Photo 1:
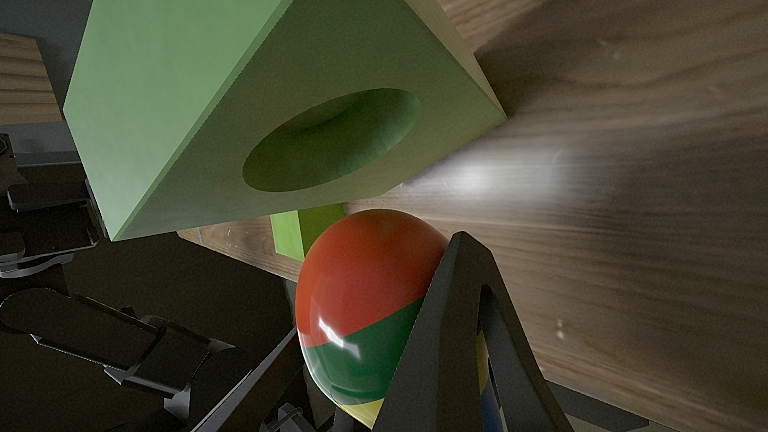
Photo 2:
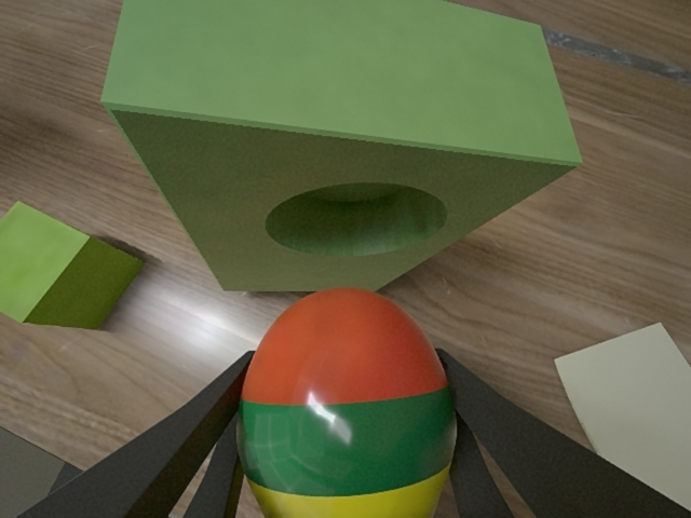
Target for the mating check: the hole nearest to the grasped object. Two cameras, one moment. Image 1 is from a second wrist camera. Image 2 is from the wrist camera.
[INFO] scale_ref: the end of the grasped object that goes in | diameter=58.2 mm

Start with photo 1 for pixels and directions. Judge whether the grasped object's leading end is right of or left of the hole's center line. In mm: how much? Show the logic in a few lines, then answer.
Leading end at (346, 217), hole at (337, 150)
Gap along the axis ≈ 22.2 mm
Pushed straight in, it lands at (320, 160)
Its miss has a component of 20.2 px left
Scale that way ≈ 2.88 px/mm
Offset = 20.2 / 2.88 = 7.0 mm
Final answer: left, 7.0 mm
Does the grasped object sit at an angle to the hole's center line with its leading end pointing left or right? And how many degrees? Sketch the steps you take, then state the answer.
Leading end at (346, 217)
30 mm back along its center line: (385, 297)
If it were straight, that would be at (383, 298)
The difference has a component of 1.4 px right
At about 3.01 px/mm, that's 1.4 / 3.01 = 0.5 mm
Its back end leans asin(0.5 / 30) = 1° that way, so its leading end points left
Final answer: left, 1°
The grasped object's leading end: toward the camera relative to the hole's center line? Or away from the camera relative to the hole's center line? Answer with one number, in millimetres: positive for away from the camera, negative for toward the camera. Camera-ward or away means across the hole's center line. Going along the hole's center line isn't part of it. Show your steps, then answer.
Photo 1: leading end at (346, 217), hole at (337, 150)
Photo 2: leading end at (340, 289), hole at (355, 229)
Let g be the gap along the axis, d the offset away from photo 1's camera, and s the offset to the right in photo 1
s ≈ -7.0 mm
In photo 1 it looks 21.5 mm out along the axis: 0.93 g + 0.36 d + 0.01 s = 21.5
In photo 2 it looks -6.0 mm across the axis (right is positive): -0.8 d + 0.61 s = -6.0
Solving: g = 22.4 mm, d = 2.2 mm
Final answer: 2.2
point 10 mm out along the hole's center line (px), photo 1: (349, 176)
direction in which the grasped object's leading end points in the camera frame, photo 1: [-0.44, -0.89, 0.09]
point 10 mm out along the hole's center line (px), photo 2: (357, 256)
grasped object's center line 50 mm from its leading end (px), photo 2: (349, 466)
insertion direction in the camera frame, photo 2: [-0.05, -0.96, 0.29]
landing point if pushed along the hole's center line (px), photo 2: (338, 225)
